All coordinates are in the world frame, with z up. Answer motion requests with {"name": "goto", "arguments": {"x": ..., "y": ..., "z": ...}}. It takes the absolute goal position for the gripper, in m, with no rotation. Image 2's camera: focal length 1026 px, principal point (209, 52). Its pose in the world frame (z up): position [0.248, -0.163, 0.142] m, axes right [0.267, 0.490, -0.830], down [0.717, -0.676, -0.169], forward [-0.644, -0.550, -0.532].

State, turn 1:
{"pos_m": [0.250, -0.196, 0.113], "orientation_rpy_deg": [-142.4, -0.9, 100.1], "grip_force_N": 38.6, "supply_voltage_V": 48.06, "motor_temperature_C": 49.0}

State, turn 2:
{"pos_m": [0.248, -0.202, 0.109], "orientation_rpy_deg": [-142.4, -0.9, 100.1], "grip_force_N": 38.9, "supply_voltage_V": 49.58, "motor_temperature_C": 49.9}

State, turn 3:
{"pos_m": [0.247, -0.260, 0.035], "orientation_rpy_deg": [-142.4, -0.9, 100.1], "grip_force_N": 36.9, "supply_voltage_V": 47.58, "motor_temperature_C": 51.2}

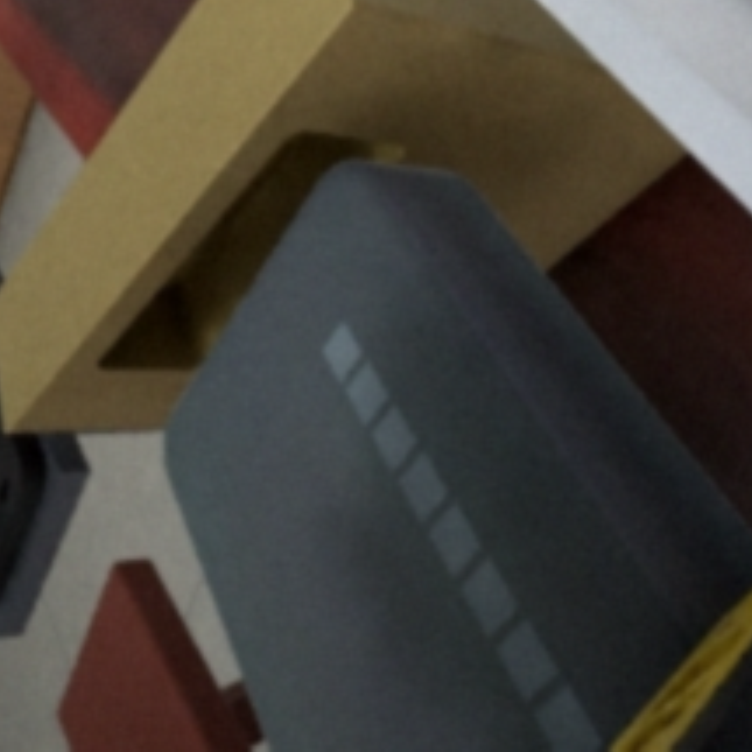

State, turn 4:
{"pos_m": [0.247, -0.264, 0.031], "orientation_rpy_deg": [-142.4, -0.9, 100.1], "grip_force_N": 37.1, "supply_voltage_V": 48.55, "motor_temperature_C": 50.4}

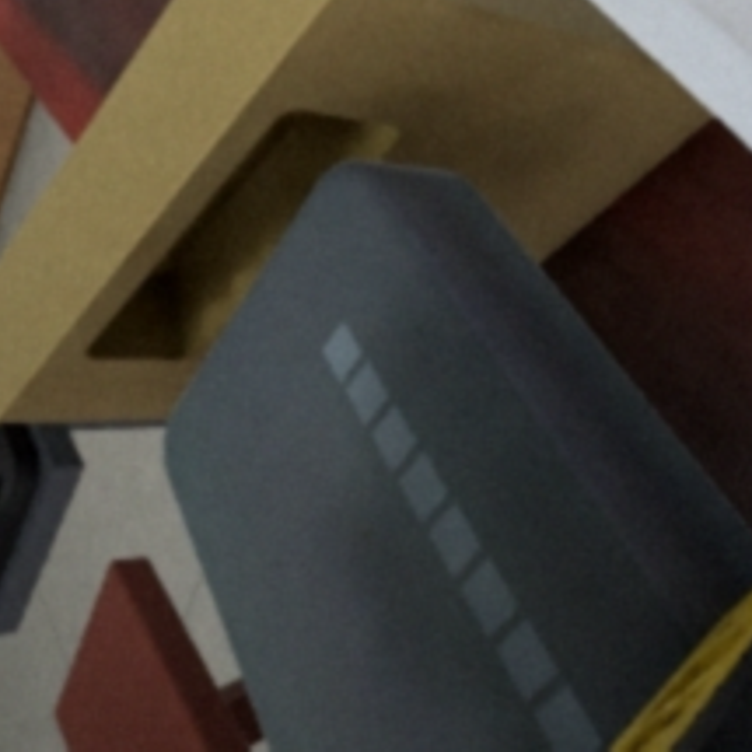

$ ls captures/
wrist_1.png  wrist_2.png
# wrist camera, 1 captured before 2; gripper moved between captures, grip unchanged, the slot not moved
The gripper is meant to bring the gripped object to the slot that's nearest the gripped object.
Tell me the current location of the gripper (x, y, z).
[0.247, -0.264, 0.031]
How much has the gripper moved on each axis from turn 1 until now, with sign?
[-0.003, -0.068, -0.082]
